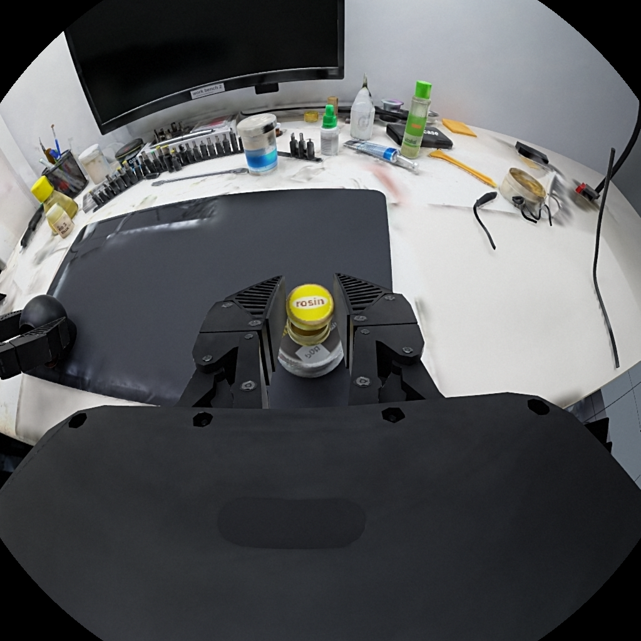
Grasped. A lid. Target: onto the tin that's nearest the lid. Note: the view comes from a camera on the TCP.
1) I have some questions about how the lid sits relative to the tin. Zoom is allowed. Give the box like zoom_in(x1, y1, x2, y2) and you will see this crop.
zoom_in(240, 270, 340, 370)
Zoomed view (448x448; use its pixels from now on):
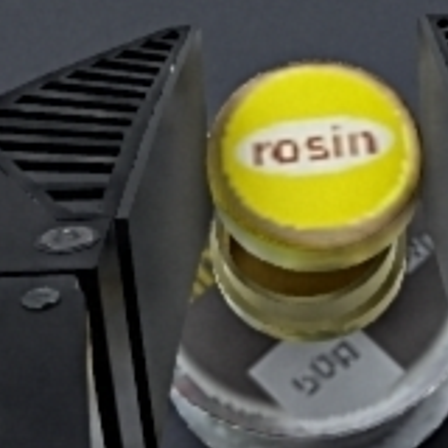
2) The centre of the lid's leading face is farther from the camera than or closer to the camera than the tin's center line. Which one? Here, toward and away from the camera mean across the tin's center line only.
farther
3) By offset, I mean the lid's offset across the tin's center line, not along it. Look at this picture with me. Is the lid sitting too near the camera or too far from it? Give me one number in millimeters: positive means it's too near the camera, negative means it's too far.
-3 mm
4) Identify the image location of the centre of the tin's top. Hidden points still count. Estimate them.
(305,221)
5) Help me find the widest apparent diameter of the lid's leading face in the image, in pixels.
210 px
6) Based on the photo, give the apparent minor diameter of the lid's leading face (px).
184 px
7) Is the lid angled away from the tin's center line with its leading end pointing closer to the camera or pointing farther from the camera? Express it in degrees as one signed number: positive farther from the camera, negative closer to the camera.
1
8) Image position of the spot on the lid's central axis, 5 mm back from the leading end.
(315,157)
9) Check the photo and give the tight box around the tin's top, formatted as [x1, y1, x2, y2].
[214, 142, 396, 305]
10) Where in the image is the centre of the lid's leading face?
(316,175)
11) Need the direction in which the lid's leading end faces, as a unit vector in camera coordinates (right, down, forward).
[0.00, 0.44, 0.90]
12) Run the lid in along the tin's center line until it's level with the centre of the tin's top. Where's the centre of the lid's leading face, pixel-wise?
(319,203)
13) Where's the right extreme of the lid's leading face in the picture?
(420,163)
